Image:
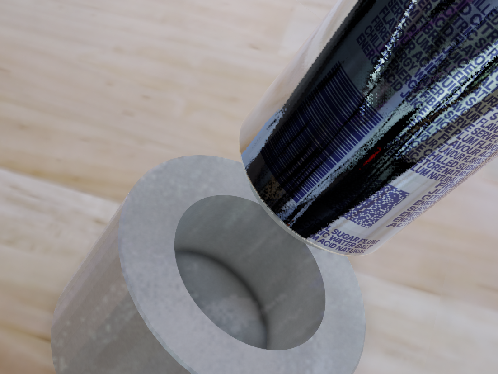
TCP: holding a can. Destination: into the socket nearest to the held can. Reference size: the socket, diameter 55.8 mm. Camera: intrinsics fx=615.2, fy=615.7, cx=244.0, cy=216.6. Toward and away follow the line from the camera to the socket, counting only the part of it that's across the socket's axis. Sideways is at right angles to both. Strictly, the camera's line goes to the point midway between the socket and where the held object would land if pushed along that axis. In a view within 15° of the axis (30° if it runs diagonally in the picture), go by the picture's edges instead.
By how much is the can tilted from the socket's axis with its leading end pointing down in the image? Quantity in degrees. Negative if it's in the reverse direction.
0
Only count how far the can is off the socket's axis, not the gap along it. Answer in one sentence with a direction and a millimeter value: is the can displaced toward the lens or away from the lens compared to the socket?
It is displaced 6.1 mm away from the lens.
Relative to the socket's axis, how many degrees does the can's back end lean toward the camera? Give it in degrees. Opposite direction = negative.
+1
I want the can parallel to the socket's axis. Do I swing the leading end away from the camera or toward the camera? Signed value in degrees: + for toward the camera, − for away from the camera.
+1
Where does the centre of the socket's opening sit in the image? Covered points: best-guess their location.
(254, 267)
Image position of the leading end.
(307, 186)
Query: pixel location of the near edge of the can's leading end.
(269, 221)
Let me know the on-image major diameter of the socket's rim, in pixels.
178 px
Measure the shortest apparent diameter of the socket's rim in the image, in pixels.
122 px
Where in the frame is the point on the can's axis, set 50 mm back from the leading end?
(431, 64)
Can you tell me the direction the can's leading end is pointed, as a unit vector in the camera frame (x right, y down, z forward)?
[-0.51, 0.54, 0.66]
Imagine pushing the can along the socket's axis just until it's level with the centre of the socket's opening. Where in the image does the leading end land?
(249, 244)
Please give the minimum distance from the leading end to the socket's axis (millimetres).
8.7 mm
